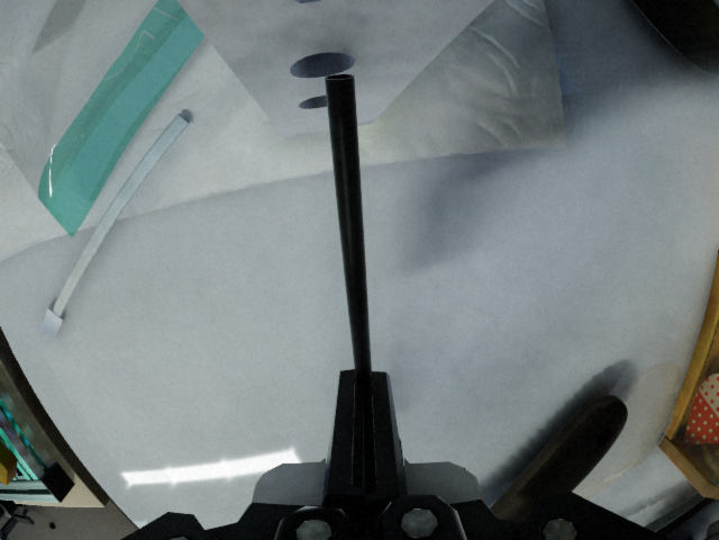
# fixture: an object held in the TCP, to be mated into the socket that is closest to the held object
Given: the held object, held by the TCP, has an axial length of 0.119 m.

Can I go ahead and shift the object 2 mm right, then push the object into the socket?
No. That move goes the wrong way. Swing the object's tail end 5° right and 24° toward the camera, pivoting on its leading end. Shift the object 2 mm left. Then push it straight in.

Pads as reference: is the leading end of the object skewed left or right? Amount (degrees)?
0°
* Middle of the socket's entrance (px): (322, 65)
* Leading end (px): (339, 76)
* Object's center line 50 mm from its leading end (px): (361, 349)
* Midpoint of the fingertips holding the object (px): (366, 402)
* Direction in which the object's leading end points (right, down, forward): [-0.06, -0.78, -0.63]
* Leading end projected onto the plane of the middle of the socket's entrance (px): (337, 63)
